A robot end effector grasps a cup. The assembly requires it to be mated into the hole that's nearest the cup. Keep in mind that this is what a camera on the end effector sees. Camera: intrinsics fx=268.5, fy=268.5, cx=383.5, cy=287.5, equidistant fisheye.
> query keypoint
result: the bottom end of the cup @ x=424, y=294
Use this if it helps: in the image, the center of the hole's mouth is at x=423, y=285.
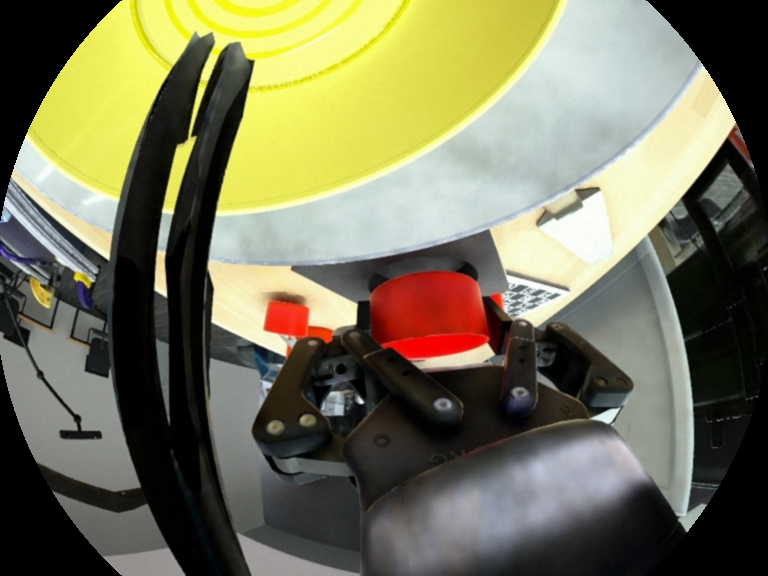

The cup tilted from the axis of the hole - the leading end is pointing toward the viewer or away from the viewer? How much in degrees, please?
1° toward

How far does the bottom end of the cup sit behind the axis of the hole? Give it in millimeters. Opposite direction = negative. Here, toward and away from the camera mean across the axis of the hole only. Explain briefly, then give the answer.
Leading end at x=424, y=294, hole at x=423, y=285
Gap along the axis ≈ 11.1 mm
Pushed straight in, it lands at x=422, y=278
Its miss has a component of 6.2 px toward the viewer
Scale that way ≈ 0.63 px/mm
Offset = 6.2 / 0.63 = 9.8 mm
Answer: -9.8
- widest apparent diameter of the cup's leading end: 108 px
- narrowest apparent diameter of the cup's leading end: 41 px
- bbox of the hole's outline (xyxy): [367, 256, 478, 305]
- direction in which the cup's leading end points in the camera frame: [-0.05, -0.91, 0.41]
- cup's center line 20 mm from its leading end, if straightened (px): x=427, y=324
